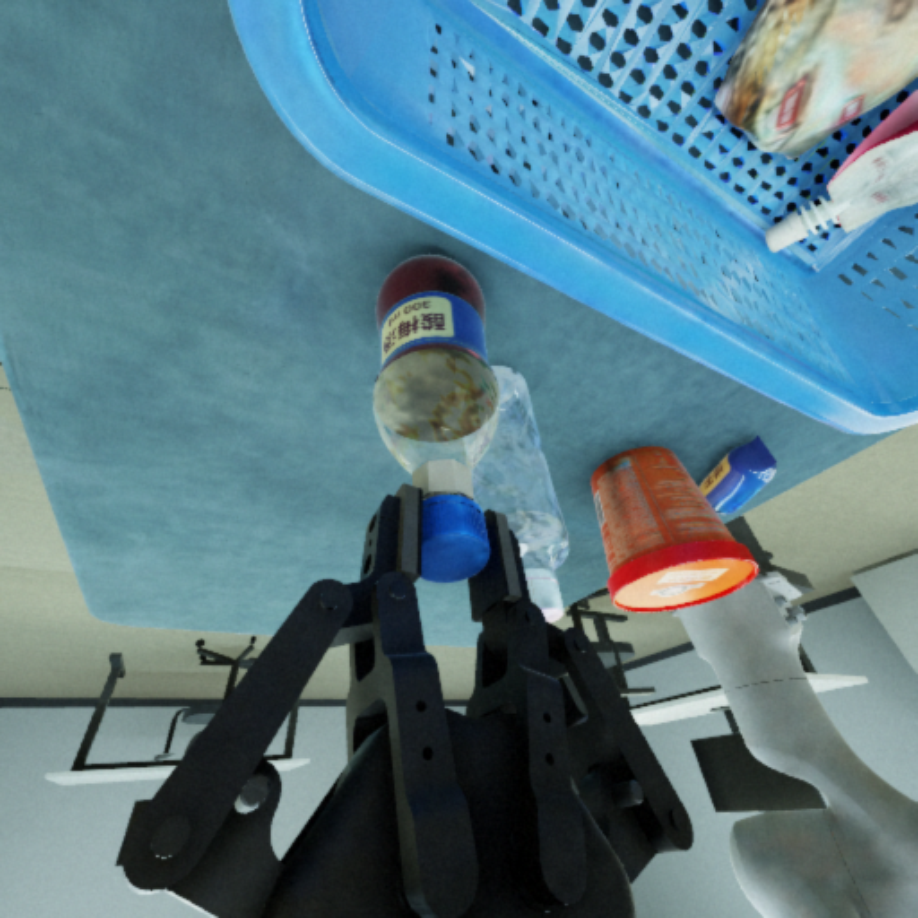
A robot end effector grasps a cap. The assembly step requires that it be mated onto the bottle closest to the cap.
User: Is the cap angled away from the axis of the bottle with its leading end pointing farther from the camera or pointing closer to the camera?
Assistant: farther
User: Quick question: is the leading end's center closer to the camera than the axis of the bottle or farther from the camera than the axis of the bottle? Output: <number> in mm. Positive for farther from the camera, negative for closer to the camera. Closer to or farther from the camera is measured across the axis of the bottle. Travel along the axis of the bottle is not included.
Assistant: 2.1
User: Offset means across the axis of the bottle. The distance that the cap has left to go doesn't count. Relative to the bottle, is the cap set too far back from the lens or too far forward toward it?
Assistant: Too far back from the lens, 2.1 mm.
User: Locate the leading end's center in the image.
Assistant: (444, 522)
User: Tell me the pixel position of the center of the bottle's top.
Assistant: (443, 507)
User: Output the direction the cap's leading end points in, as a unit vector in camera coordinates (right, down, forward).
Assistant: [-0.11, -0.64, 0.76]
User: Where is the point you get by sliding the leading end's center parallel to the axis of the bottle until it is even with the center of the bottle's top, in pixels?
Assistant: (444, 510)
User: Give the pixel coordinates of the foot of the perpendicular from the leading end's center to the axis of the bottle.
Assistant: (444, 519)
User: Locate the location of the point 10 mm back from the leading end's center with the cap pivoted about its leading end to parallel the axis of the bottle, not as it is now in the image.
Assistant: (446, 545)
